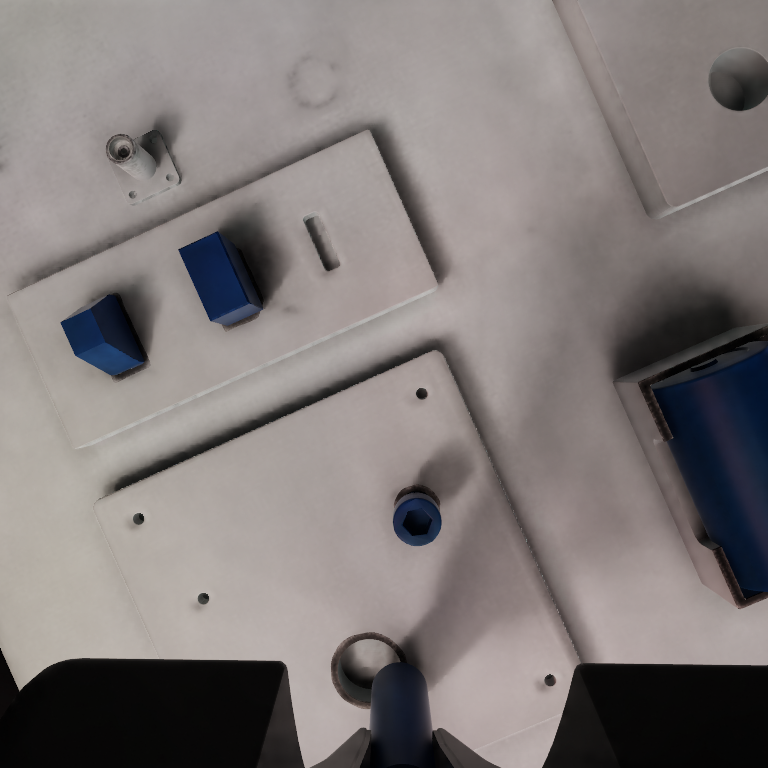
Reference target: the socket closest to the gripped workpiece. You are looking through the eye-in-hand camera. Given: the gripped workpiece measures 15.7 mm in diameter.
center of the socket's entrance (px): (369, 670)
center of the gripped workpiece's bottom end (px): (399, 689)
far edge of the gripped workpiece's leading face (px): (398, 717)
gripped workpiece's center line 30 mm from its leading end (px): (401, 750)
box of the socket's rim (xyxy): [338, 639, 401, 702]
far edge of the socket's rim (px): (368, 703)
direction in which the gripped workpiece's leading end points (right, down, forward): [0.01, 0.01, 1.00]
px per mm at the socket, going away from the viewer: 3.5
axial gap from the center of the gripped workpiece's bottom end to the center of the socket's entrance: 4 mm
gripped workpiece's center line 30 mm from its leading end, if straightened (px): (399, 753)
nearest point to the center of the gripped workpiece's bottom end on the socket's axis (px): (369, 678)
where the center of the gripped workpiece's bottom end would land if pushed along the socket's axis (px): (399, 681)
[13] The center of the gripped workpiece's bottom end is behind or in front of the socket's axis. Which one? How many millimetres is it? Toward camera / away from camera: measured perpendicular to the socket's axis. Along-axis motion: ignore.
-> behind, 3 mm
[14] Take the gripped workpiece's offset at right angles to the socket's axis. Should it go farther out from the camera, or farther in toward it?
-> Farther in toward the camera, 3 mm.
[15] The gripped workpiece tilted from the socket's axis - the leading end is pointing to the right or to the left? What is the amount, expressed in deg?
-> left, 1°
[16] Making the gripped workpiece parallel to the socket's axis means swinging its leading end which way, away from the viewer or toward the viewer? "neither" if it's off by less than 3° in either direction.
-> neither
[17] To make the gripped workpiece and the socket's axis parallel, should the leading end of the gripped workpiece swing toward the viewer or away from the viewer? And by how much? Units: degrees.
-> toward, 1°
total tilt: 2°
